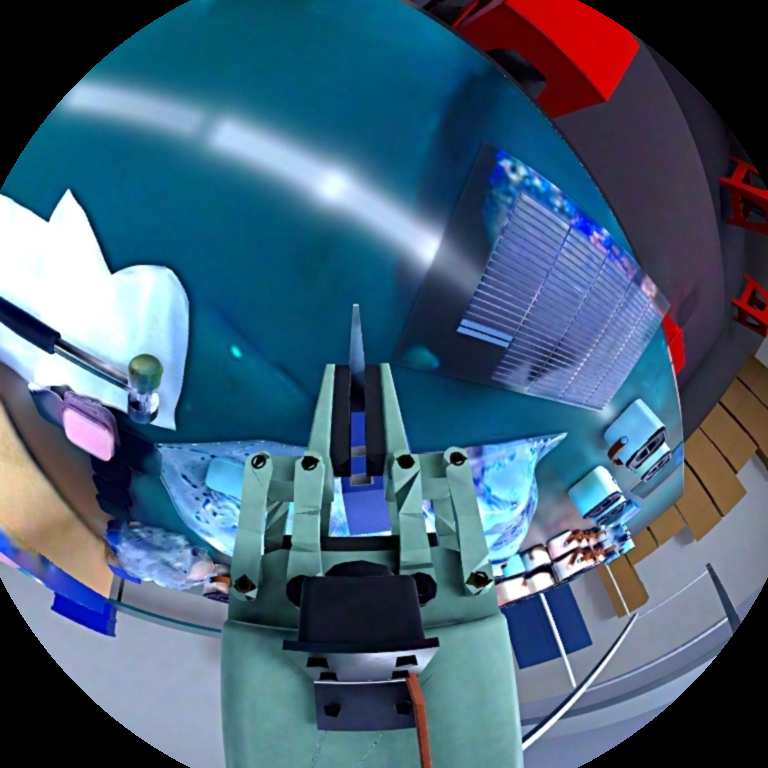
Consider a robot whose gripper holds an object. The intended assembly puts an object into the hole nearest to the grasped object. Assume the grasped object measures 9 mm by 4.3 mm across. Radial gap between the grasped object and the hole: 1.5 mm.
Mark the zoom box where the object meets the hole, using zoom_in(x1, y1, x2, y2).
zoom_in(290, 340, 410, 460)
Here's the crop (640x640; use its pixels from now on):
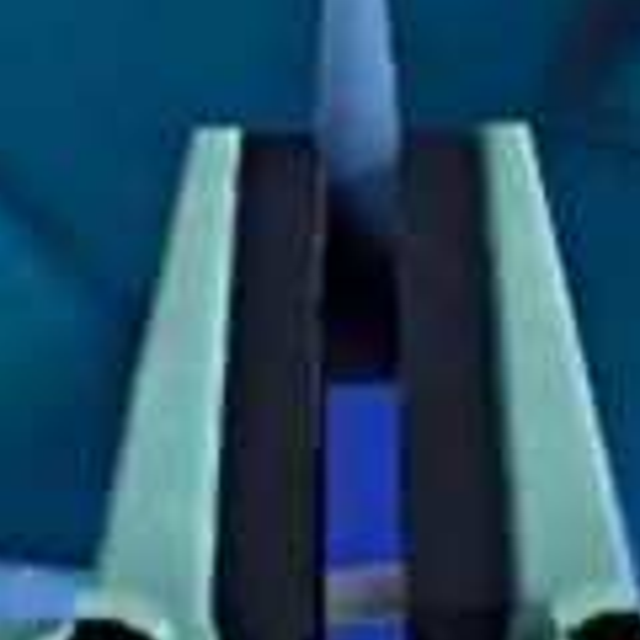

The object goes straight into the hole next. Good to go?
No. Twist the object 5 degrees anticlockwise, as seen from its rear end. Move the object 2 mm to the left and 2 mm toward the viewer. Then guide it straight in.

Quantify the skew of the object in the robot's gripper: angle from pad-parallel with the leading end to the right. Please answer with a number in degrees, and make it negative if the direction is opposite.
1
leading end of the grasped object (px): (364, 373)
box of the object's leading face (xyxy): [325, 360, 404, 387]
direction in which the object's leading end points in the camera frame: [-0.03, 0.79, 0.61]
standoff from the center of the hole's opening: 34 mm
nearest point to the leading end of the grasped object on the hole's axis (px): (348, 385)
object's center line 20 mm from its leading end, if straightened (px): (357, 219)
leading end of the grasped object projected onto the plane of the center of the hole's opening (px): (375, 583)
